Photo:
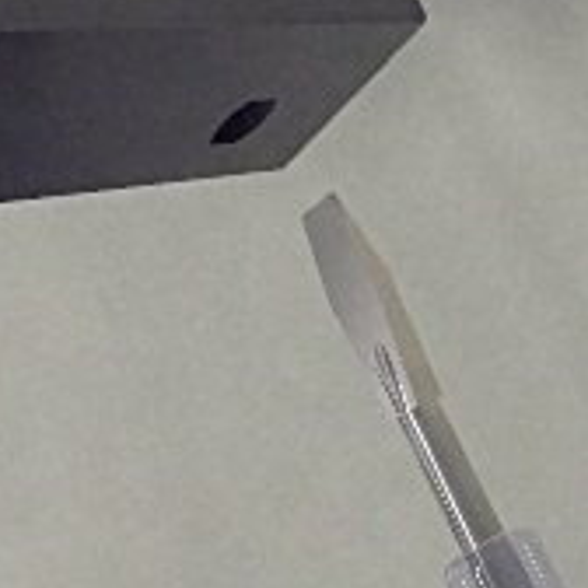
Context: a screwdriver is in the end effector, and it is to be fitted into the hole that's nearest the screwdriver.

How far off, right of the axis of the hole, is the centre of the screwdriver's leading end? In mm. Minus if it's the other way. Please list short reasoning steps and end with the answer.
Leading end at (317,204), hole at (243,122)
Gap along the axis ≈ 6.5 mm
Pushed straight in, it lands at (274,118)
Its miss has a component of 30.1 px right
Scale that way ≈ 15.88 px/mm
Offset = 30.1 / 15.88 = 1.9 mm
Answer: 1.9
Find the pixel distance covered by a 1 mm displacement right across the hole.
16.0
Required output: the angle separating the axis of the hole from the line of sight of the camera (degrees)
67°
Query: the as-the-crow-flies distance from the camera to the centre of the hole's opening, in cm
8.8 cm
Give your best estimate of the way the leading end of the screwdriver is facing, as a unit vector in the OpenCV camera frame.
[-0.44, -0.86, 0.26]
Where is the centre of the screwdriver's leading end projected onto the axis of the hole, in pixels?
(286,210)
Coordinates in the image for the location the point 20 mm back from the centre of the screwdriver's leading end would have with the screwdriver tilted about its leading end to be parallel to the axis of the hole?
(464,499)
